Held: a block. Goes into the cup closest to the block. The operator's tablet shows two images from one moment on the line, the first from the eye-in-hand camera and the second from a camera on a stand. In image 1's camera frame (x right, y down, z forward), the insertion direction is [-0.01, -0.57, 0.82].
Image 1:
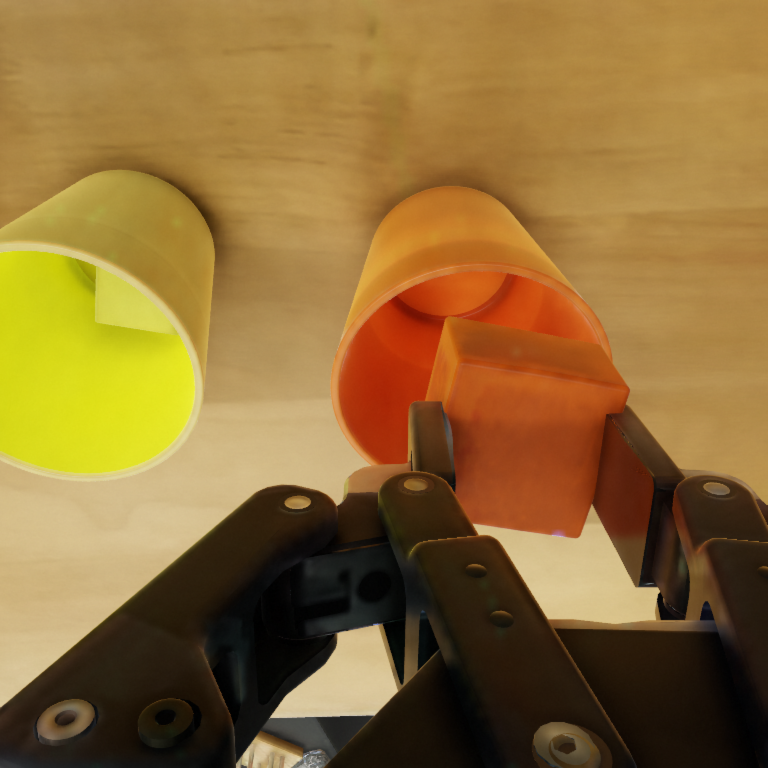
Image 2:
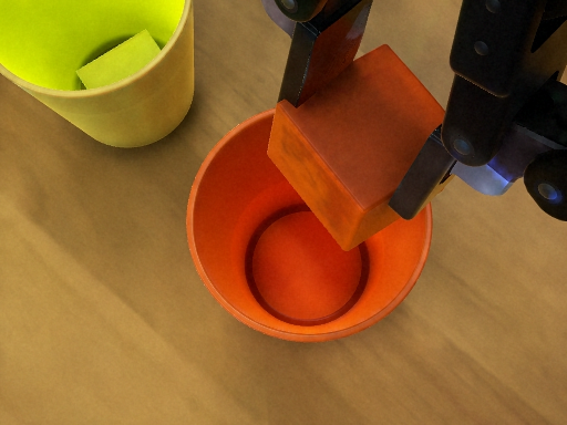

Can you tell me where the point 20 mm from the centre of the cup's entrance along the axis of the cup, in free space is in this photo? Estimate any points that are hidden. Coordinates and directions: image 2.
(309, 200)

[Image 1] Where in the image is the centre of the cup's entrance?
(471, 390)

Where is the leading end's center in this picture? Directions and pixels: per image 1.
(504, 400)

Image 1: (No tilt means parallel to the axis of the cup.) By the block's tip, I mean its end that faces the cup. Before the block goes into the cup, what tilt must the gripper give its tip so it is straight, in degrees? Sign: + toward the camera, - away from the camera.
+12°

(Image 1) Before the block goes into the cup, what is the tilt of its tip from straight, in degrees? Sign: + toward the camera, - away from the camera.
-12°

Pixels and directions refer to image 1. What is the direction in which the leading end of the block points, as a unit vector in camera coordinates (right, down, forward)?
[0.00, -0.38, 0.93]

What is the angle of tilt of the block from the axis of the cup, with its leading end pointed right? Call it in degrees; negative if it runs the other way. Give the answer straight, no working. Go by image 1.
-2

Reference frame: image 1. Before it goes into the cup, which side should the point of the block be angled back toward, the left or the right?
It should be angled back toward the right.

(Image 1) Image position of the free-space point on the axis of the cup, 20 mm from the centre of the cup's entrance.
(479, 435)

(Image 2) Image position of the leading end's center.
(354, 172)

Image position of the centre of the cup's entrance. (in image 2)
(309, 217)

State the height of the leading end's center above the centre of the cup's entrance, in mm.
24.1 mm

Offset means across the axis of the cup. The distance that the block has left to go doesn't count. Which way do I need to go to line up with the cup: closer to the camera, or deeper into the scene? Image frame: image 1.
Deeper into the scene.

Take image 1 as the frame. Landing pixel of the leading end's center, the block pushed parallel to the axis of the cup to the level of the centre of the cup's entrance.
(491, 347)

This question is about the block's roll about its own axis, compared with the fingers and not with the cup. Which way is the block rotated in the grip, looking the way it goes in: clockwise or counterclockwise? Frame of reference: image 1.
clockwise

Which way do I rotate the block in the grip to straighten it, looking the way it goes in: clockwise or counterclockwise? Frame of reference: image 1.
counterclockwise

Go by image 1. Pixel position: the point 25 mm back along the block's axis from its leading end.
(521, 447)

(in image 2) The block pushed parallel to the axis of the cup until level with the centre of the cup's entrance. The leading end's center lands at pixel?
(349, 195)
